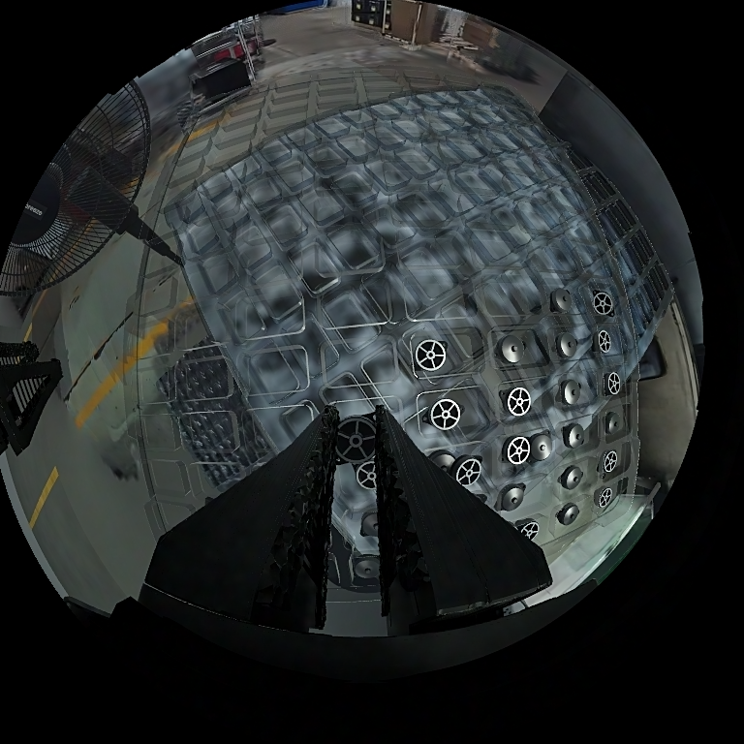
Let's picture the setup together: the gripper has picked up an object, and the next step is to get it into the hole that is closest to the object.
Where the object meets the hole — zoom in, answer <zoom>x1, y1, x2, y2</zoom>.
<zoom>280, 350, 440, 510</zoom>
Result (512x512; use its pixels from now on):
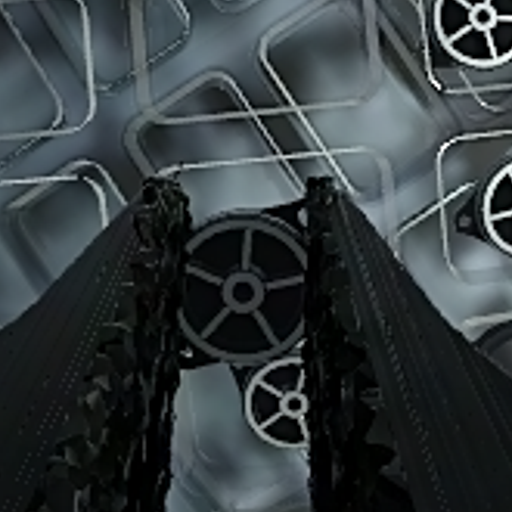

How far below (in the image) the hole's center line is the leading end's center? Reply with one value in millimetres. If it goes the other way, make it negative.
1.2

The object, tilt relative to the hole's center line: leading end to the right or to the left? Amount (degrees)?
0.0 degrees

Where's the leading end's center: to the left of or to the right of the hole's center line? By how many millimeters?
3.6 mm left

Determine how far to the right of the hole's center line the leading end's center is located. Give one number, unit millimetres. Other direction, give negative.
-3.6

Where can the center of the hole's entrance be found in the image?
(274, 234)

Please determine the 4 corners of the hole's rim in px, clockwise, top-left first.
(141, 167), (391, 142), (406, 297), (159, 322)

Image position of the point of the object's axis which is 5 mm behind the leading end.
(243, 289)

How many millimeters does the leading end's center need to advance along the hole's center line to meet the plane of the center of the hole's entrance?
Unclear when looking along the axis: probably 31 to 46 mm. A look from the side would help.

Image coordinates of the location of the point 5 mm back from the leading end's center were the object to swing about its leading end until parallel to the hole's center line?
(243, 291)
